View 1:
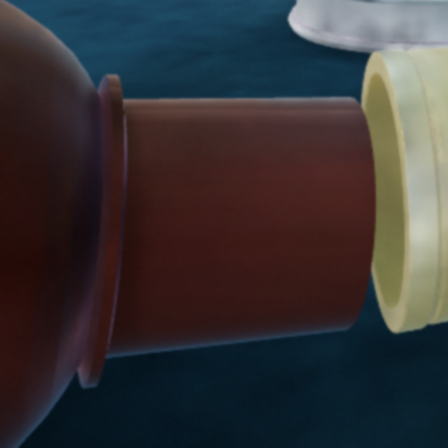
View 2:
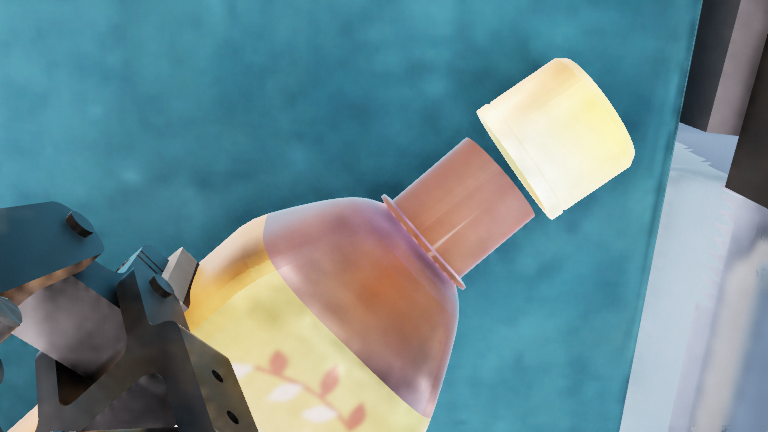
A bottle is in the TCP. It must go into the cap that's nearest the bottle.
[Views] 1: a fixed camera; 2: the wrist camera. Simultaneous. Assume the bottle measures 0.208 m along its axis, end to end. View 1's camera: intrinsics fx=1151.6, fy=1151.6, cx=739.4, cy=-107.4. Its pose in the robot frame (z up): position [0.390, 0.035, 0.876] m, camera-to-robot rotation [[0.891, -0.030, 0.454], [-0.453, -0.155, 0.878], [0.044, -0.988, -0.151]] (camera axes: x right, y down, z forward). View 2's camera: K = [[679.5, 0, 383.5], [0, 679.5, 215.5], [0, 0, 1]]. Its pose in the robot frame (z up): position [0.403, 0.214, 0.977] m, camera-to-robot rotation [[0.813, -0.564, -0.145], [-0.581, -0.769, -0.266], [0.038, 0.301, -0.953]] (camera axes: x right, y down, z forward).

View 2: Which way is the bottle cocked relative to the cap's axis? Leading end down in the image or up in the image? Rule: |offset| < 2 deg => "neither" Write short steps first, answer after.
Leading end at (500, 176)
50 mm back along its center line: (344, 311)
If it were straight, that would be at (333, 290)
The difference has a component of 23.8 px down in the image
At about 4.05 px/mm, that's 23.8 / 4.05 = 5.9 mm
Its back end leans asin(5.9 / 50) = 7° that way, so its leading end points up in the image
Answer: Up
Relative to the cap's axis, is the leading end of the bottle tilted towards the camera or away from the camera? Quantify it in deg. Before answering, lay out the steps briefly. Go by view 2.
If it were straight, the bottle would be seen about 89° from end-on
It's seen about 84° from end-on
Its back end leans 89 - 84 = 5° towards the camera, so its leading end points away from the camera
Answer: 5 deg away
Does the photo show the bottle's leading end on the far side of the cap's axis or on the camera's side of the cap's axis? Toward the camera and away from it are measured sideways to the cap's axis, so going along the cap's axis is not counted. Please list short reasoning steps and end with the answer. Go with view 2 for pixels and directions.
View 2: leading end at (500, 176), cap at (513, 165)
View 1: leading end at (346, 210), cap at (382, 189)
Let g be the gap along the axis, d the offset away from view 2's camera, and s the offset downward in view 2
s ≈ 0.4 mm
In view 2 it looks 4.1 mm out along the axis: 1.0 g + 0.05 d = 4.1
In view 1 it looks 1.8 mm across the axis (down is positive): 1.0 d + 0.08 s = 1.8
Solving: g = 4.0 mm, d = 1.8 mm
Answer: Far side
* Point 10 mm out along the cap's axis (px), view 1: (288, 202)
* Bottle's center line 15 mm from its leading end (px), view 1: (199, 221)
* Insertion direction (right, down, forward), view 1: [0.89, -0.03, 0.45]
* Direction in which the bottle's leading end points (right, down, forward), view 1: [0.84, 0.08, 0.54]
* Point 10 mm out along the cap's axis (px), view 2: (478, 189)
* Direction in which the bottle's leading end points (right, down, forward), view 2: [0.75, -0.66, -0.05]
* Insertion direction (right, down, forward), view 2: [0.81, -0.56, -0.15]
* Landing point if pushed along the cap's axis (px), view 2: (514, 166)
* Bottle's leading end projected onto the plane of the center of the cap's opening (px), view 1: (383, 205)
